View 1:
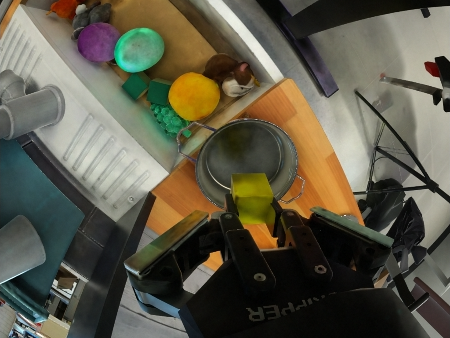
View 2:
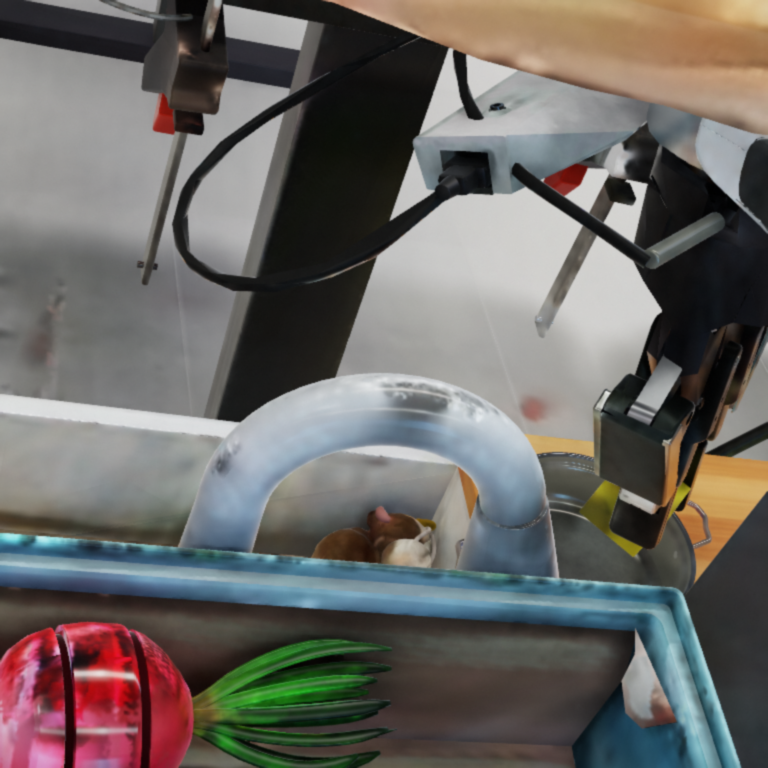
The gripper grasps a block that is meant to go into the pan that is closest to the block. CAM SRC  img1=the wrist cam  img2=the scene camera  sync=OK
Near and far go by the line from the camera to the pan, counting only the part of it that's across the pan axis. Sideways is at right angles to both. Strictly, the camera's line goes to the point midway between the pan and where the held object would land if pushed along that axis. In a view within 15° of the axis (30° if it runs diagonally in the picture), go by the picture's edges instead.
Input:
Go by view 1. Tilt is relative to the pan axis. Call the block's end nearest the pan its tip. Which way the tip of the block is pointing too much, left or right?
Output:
It points too much to the right.

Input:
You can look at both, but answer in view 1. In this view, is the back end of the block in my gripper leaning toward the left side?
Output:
Yes

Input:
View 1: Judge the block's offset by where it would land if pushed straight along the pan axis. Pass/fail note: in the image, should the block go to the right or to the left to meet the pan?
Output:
To the right

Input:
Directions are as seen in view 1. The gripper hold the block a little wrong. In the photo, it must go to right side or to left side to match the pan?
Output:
Right side

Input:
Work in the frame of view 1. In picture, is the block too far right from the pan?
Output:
No

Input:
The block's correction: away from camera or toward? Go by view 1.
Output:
Toward the camera.

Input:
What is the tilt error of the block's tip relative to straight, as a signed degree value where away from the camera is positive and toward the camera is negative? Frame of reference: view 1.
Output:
-6.9°
